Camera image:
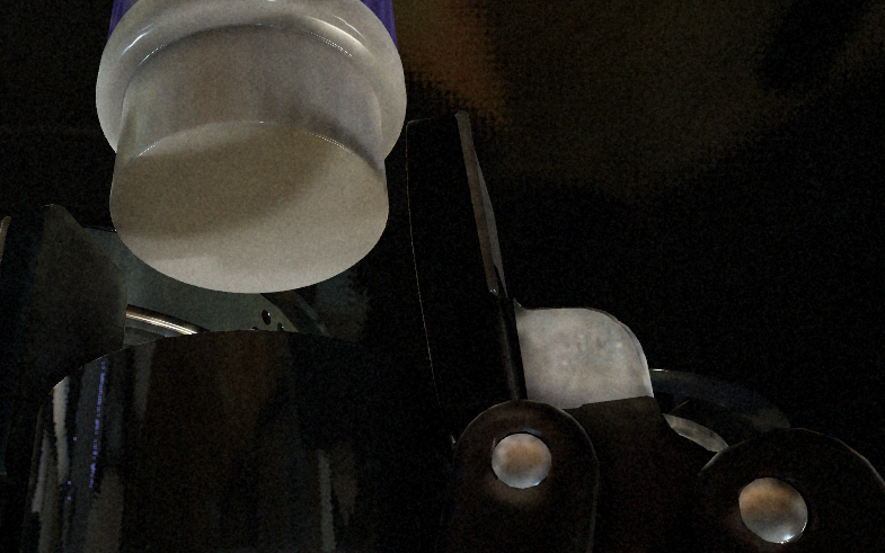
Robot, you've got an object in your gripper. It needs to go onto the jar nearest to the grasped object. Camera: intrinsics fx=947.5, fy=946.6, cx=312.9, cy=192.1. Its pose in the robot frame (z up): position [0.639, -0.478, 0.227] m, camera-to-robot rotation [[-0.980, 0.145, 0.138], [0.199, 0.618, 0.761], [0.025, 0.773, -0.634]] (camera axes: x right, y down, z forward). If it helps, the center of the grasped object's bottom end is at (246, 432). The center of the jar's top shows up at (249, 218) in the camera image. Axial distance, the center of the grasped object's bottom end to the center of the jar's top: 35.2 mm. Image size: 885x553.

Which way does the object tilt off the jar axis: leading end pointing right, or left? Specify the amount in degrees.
1.1° left

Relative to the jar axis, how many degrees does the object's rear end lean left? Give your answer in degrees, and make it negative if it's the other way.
-1.1

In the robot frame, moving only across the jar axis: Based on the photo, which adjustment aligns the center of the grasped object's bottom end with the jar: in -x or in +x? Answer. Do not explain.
+x

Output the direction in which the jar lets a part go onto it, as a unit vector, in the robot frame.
[0.00, 0.00, -1.00]

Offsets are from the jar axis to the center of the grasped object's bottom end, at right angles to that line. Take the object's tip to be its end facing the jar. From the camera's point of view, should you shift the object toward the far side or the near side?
The far side

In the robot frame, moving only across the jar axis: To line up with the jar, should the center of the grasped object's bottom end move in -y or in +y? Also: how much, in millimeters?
6.4 mm +y

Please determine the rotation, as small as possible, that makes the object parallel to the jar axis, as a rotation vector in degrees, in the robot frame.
[1, 1, 0]

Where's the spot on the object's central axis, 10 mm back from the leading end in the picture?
(246, 522)

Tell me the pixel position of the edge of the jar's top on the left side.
(108, 215)

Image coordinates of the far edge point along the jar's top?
(248, 295)

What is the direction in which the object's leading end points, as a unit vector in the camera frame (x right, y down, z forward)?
[-0.04, -0.78, 0.62]

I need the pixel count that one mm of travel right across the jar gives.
7.2

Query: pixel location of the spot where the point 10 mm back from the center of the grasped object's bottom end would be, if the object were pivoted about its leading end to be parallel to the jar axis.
(244, 521)
